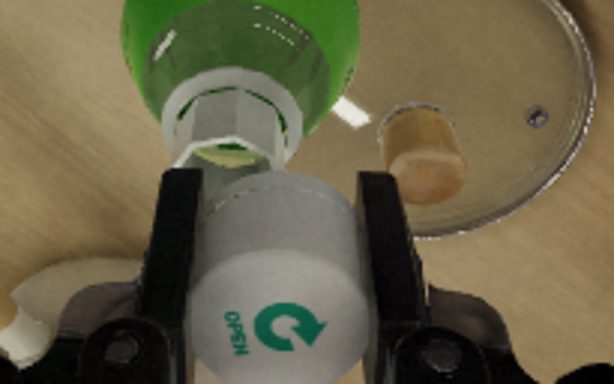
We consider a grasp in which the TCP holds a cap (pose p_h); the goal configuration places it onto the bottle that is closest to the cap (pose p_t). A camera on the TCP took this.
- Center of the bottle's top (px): (226, 181)
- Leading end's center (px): (278, 240)
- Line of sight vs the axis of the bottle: 41.5 deg
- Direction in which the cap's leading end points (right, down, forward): [0.06, -0.43, 0.90]
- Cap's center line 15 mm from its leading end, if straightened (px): (277, 309)
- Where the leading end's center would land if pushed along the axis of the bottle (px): (280, 143)
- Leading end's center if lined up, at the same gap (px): (217, 280)
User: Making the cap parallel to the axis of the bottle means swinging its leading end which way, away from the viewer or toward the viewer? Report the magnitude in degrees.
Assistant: 6.2 deg toward
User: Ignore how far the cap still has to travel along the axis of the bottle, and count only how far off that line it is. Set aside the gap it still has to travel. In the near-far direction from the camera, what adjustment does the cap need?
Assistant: Move it farther from the camera.
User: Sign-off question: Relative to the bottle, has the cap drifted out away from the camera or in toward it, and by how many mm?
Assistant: In toward the camera, 11 mm
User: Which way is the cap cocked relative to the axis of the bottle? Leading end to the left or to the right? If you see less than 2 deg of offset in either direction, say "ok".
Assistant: ok
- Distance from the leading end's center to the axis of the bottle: 15 mm
